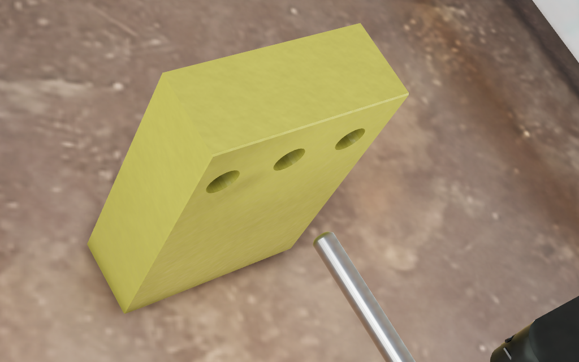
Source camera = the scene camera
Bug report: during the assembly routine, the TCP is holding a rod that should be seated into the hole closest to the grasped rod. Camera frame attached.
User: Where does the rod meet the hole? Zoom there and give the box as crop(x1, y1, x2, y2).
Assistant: crop(190, 102, 450, 362)
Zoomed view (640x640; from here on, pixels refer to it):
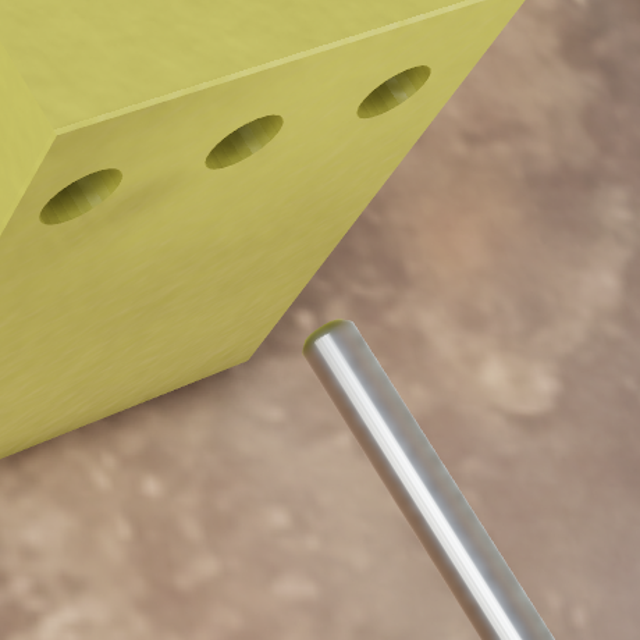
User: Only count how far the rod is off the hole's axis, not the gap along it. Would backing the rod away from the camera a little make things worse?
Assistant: No
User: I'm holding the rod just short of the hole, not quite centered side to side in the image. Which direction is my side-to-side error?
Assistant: Leftward.
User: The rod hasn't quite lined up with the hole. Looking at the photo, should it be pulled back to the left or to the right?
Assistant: It should be pulled back to the right.
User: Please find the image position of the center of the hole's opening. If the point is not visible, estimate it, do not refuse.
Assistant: [244, 142]
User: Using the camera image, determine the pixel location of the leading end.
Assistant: [323, 331]
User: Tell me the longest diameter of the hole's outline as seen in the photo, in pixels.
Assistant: 91
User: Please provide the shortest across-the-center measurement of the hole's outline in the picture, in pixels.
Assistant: 30
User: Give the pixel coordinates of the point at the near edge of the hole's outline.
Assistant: [236, 129]
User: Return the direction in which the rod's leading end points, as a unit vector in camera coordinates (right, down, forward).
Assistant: [-0.51, -0.81, 0.30]
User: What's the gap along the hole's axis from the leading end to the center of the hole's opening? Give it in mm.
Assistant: 26.8 mm
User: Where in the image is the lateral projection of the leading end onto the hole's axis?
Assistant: [353, 315]
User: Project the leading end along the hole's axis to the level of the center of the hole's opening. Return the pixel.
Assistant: [214, 156]
